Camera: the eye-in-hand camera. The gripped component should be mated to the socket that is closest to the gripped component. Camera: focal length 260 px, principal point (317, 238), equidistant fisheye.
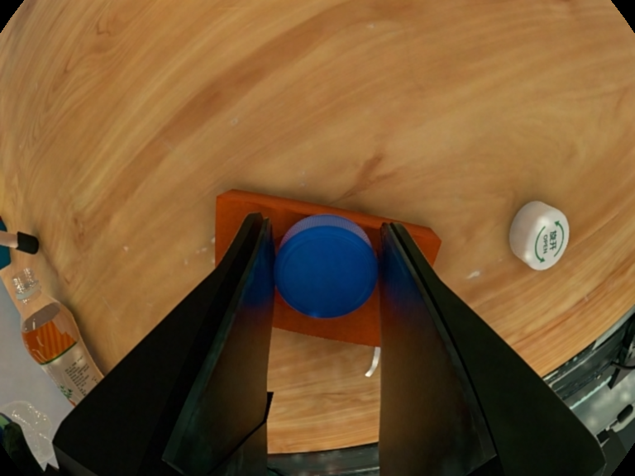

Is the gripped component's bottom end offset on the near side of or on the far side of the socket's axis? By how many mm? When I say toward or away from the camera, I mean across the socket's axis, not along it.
near side, 16.6 mm

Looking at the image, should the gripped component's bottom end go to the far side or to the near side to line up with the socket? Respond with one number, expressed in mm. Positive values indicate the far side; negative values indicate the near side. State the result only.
16.6

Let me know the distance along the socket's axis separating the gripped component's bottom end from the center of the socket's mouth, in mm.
14.3 mm

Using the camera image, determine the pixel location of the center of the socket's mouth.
(301, 275)

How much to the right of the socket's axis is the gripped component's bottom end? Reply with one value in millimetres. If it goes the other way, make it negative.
6.8

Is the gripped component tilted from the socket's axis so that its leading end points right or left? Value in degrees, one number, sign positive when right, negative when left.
-5

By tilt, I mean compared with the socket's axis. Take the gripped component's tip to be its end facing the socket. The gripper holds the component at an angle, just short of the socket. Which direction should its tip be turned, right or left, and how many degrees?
Right, 5 degrees

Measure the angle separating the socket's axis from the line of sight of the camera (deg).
31°

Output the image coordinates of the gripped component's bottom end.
(325, 260)

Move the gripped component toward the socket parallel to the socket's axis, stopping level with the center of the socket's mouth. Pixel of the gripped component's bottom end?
(329, 243)

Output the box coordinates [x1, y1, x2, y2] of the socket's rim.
[257, 232, 347, 312]

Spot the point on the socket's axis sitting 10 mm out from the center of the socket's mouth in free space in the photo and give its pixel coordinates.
(296, 289)

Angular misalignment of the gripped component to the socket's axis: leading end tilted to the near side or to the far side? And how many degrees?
far side, 2°

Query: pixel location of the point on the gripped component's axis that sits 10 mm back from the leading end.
(325, 275)
